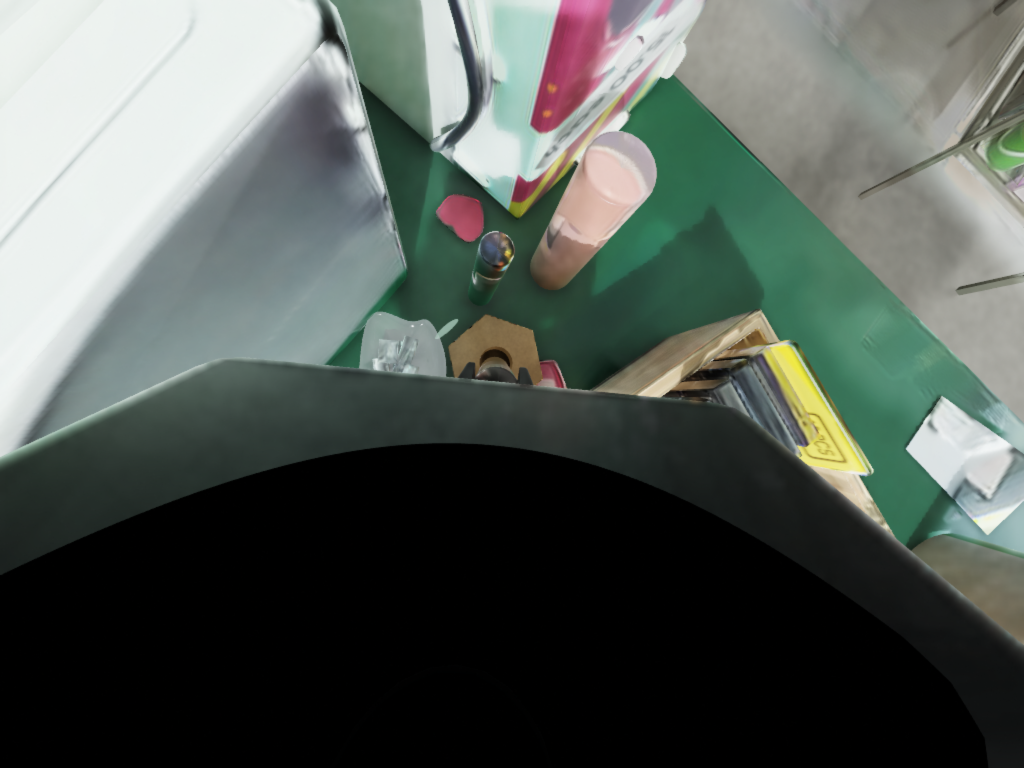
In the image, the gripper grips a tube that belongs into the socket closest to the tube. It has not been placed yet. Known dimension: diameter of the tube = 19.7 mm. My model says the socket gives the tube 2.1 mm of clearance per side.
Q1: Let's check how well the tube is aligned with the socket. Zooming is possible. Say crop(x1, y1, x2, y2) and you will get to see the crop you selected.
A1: crop(440, 320, 540, 420)
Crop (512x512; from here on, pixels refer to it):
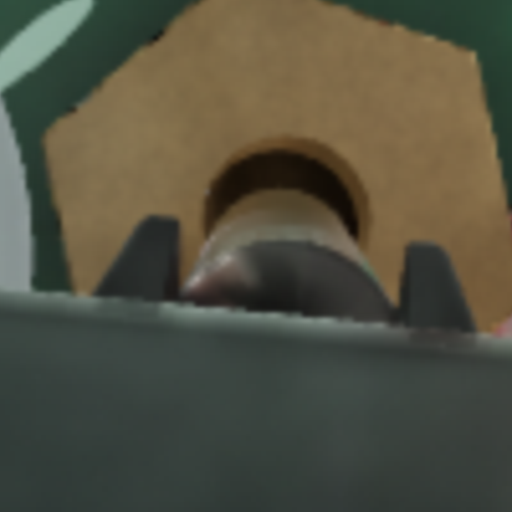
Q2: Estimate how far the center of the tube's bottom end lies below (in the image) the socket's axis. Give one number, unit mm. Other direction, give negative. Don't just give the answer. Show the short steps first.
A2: Bottom at [279, 262], socket at [287, 220]
Gap along the axis ≈ 14.0 mm
Pushed straight in, it lands at [273, 268]
Its miss has a component of 48.4 px toward the bottom of the picture
Scale that way ≈ 7.05 px/mm
Offset = 48.4 / 7.05 = 6.9 mm
Final answer: 6.9
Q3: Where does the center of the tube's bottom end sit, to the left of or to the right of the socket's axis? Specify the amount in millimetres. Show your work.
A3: Bottom at [279, 262], socket at [287, 220]
Gap along the axis ≈ 14.0 mm
Pushed straight in, it lands at [273, 268]
Its miss has a component of 14.2 px to the left
Scale that way ≈ 7.05 px/mm
Offset = 14.2 / 7.05 = 2.0 mm
Final answer: left, 2.0 mm
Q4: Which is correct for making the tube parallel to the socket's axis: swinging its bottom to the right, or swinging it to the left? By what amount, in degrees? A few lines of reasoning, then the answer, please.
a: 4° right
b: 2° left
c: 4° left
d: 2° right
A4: Bottom at [279, 262]
50 mm back along its center line: [281, 301]
If it were straight, that would be at [312, 234]
The difference has a component of 30.0 px to the left
At about 9.39 px/mm, that's 30.0 / 9.39 = 3.2 mm
Its back end leans asin(3.2 / 50) = 4° that way, so its bottom points to the right
Final answer: c
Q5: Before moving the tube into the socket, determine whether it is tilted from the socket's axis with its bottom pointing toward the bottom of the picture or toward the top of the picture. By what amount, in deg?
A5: up, 8°
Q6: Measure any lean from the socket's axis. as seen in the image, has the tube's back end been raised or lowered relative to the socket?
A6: it's been lowered.
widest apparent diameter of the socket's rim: 170 px
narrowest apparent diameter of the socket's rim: 167 px
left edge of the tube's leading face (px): [205, 261]
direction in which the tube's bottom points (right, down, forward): [-0.05, -0.12, 0.99]
